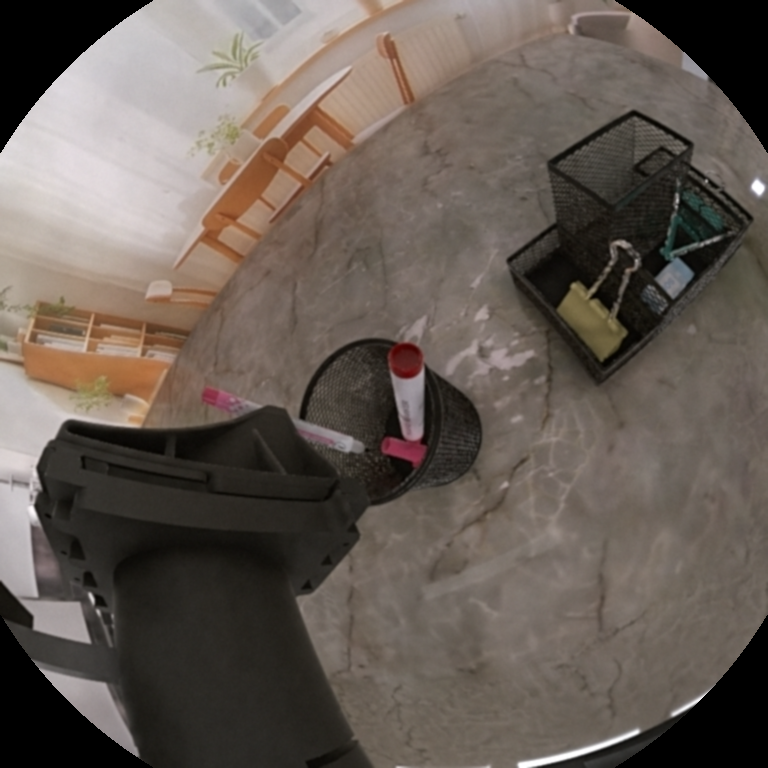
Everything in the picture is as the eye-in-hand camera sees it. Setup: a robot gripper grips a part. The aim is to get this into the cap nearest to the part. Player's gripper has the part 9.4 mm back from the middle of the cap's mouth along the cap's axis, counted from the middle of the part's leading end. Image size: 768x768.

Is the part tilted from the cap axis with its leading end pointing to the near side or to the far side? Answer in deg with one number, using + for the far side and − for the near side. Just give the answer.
-2
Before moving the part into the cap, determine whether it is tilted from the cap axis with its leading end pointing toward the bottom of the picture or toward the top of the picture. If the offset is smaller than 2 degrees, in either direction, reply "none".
none
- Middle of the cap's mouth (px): (385, 444)
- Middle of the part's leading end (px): (370, 451)
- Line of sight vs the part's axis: 64 degrees
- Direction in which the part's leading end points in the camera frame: [0.84, 0.35, 0.41]
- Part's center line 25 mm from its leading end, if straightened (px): (335, 441)
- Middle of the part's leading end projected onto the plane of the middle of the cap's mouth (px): (383, 454)
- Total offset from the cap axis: 6.5 mm
